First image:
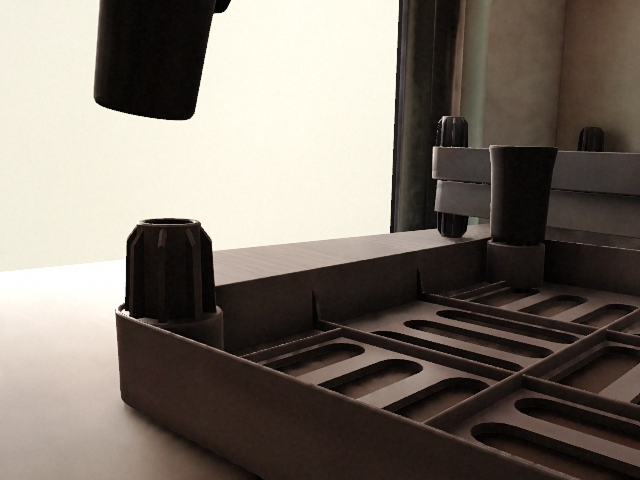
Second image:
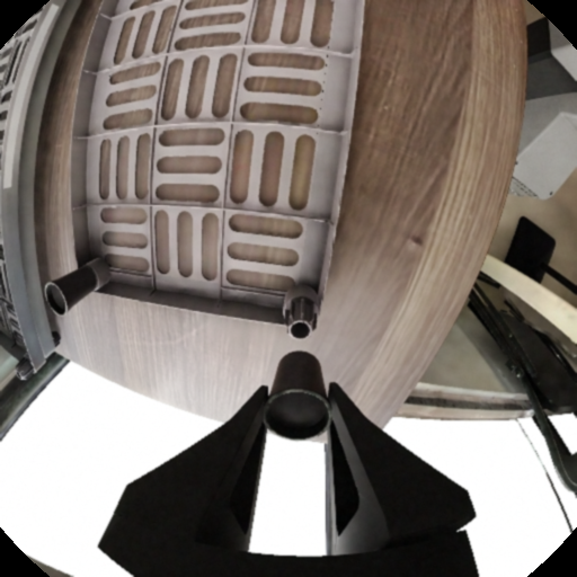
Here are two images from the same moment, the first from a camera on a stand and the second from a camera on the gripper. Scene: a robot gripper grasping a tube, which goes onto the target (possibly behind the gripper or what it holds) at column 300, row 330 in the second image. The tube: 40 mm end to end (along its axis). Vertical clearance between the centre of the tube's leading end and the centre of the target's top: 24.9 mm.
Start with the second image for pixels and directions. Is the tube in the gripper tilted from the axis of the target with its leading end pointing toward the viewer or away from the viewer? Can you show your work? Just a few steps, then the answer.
Leading end at (299, 368)
30 mm back along its center line: (298, 402)
If it were straight, that would be at (297, 413)
The difference has a component of 9.4 px toward the viewer
At about 1.43 px/mm, that's 9.4 / 1.43 = 6.6 mm
Its back end leans asin(6.6 / 30) = 13° that way, so its leading end points away from the viewer
Answer: Away

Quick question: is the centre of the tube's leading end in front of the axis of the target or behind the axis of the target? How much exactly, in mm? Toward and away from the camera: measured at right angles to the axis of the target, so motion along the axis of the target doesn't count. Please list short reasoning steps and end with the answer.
The second image: leading end at (299, 368), target at (300, 330)
The first image: leading end at (144, 110), target at (169, 221)
Let g be the gap along the axis, d the offset away from the second image's camera, and s the offset to the right in the second image
s ≈ 0.4 mm
In the second image it looks 20.3 mm out along the axis: 0.55 g + 0.83 d = 20.3
In the first image it looks 25.4 mm out along the axis: 0.99 g + 0.09 d - 0.08 s = 25.4
Solving: g = 25.0 mm, d = 7.9 mm
Answer: Behind, 7.9 mm

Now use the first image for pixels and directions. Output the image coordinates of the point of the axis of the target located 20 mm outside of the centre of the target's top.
(168, 132)

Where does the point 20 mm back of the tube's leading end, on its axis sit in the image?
(155, 20)

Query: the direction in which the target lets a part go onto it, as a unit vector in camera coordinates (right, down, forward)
[-0.02, 0.99, 0.15]

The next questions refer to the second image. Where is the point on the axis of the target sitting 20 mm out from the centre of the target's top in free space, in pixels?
(299, 351)

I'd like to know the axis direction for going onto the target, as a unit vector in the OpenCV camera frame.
[0.06, -0.41, 0.91]

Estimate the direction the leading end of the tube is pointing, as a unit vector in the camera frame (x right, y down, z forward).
[0.06, -0.20, 0.98]

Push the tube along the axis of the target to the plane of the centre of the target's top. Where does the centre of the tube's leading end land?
(300, 341)

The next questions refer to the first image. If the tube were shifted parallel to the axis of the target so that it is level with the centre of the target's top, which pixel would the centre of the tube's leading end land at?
(145, 218)

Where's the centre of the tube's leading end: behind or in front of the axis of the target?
Behind

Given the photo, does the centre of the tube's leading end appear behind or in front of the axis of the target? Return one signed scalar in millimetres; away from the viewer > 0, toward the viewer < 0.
5.8

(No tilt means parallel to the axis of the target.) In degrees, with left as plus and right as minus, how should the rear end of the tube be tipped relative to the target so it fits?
+8°

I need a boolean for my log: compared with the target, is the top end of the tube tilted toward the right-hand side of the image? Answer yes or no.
yes
